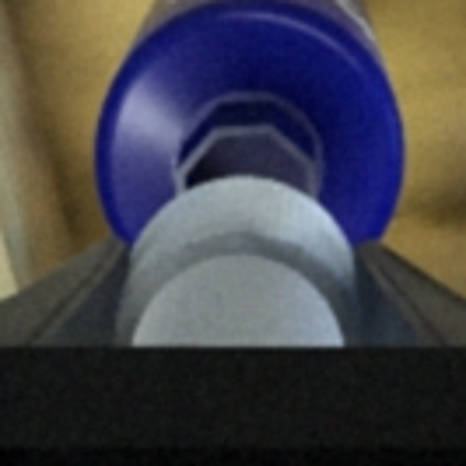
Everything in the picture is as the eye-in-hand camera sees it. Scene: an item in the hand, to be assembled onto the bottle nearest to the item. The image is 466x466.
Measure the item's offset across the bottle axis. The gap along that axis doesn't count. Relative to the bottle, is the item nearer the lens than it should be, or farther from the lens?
Nearer
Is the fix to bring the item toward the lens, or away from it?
Away from the lens, 2.1 mm.
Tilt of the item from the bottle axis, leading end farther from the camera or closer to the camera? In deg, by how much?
1° farther
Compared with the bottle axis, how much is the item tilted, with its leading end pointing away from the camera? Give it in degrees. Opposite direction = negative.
1
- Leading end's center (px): (241, 299)
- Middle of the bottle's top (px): (246, 198)
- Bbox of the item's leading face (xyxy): [120, 176, 360, 424]
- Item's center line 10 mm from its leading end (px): (239, 337)
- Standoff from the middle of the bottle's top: 40.8 mm
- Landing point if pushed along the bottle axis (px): (248, 183)
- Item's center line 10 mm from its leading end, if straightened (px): (238, 338)
